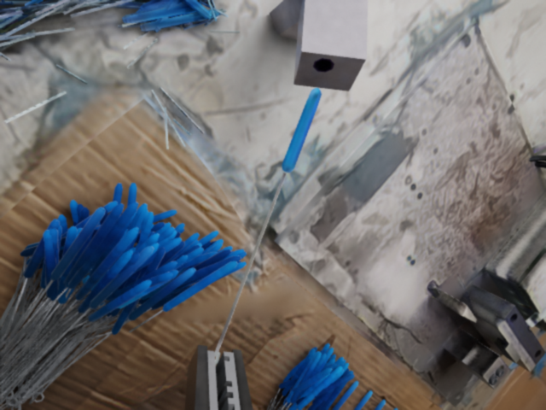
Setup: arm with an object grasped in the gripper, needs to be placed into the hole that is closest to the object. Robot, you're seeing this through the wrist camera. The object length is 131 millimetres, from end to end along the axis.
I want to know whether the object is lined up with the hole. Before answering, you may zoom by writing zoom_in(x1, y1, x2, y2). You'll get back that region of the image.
zoom_in(270, 40, 370, 140)
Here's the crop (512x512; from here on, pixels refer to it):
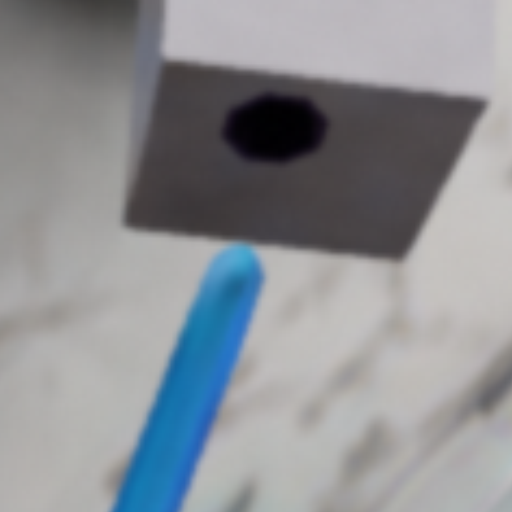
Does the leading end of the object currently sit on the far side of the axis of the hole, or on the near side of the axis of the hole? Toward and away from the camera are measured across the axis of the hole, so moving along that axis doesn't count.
Far side
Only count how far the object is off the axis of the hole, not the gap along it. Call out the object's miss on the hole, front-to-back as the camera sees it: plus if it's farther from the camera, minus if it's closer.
+1.6 mm
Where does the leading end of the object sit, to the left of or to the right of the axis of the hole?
Left
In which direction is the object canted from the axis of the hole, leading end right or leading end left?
Right
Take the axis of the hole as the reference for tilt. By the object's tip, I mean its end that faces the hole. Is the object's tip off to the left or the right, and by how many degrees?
The right, 15.7°
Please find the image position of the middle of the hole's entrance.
(274, 129)
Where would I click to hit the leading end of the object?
(244, 253)
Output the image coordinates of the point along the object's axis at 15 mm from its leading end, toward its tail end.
(191, 390)
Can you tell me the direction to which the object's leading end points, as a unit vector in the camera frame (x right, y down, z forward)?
[0.35, -0.91, 0.22]
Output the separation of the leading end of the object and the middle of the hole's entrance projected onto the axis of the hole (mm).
12.1
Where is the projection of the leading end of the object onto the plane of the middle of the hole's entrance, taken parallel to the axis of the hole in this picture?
(250, 140)
